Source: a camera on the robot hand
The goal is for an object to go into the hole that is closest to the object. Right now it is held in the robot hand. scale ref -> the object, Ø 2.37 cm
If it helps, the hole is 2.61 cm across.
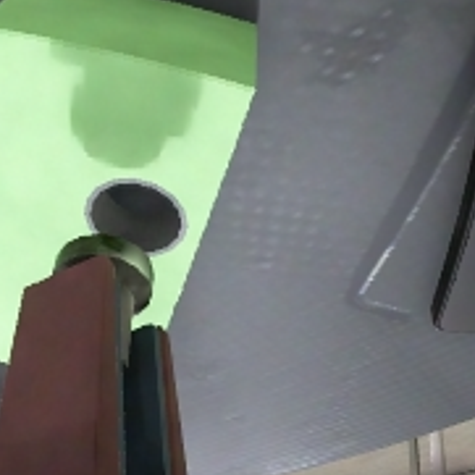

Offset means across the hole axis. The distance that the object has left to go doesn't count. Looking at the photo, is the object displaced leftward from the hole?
Yes

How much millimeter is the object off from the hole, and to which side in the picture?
4.2 mm to the left

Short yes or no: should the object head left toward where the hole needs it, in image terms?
No

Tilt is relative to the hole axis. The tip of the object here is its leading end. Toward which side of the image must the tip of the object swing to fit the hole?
Right

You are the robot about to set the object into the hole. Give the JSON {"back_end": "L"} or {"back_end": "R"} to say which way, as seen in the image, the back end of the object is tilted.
{"back_end": "R"}

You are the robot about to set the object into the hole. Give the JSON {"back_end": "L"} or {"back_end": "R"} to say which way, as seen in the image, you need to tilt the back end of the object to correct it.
{"back_end": "L"}

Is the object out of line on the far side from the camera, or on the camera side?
On the camera side, 7.5 mm.
